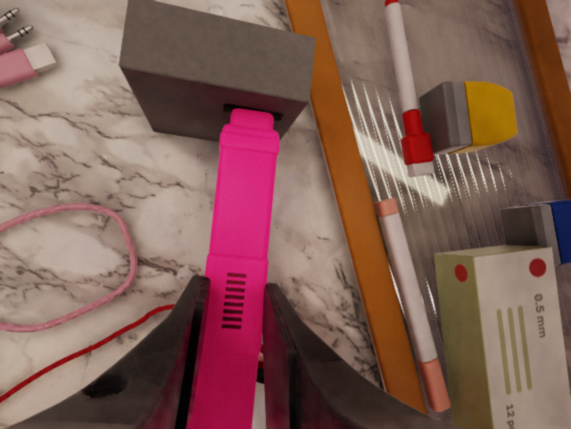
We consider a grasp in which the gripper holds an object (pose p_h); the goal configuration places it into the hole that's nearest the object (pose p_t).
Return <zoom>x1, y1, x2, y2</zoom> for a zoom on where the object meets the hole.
<zoom>70, 50, 350, 330</zoom>
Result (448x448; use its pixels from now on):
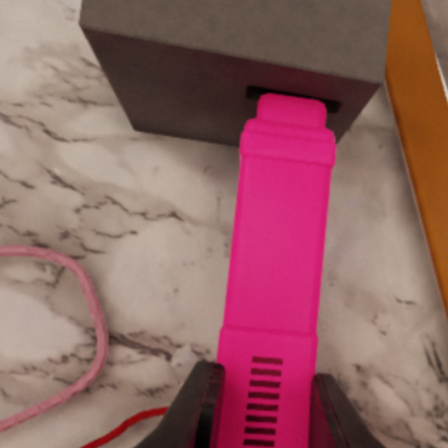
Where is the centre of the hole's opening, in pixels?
[293, 100]
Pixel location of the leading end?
[293, 98]
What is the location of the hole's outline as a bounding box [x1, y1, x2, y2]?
[245, 84, 344, 114]
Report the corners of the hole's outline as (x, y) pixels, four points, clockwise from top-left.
[246, 84], [344, 102], [336, 114], [245, 98]
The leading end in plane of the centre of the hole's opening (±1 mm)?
Yes
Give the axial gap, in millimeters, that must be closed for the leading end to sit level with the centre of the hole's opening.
0.1 mm
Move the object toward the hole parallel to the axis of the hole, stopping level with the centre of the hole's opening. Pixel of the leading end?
[293, 97]
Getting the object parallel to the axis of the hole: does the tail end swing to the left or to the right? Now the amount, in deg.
0 degrees
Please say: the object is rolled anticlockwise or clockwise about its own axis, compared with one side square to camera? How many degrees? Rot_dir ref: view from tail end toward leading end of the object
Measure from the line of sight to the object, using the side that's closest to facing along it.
Clockwise, 1 degree
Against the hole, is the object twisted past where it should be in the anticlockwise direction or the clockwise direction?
anticlockwise
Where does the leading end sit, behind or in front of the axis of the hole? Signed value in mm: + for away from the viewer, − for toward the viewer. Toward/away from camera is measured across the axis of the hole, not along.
-1.8
